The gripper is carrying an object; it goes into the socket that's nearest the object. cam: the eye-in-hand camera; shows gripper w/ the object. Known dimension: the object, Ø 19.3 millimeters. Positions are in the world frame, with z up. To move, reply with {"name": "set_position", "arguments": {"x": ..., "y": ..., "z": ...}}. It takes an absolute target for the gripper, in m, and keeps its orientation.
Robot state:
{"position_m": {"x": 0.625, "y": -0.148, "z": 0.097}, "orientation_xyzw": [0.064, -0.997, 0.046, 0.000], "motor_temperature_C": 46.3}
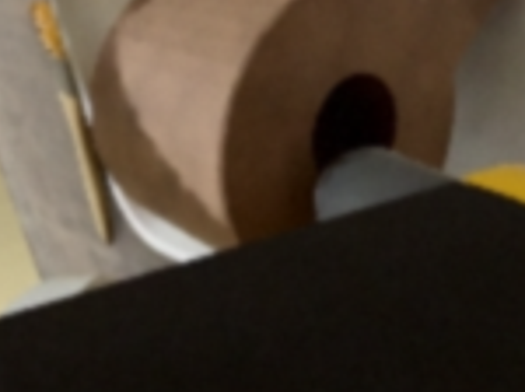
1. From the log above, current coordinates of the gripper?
{"x": 0.625, "y": -0.148, "z": 0.097}
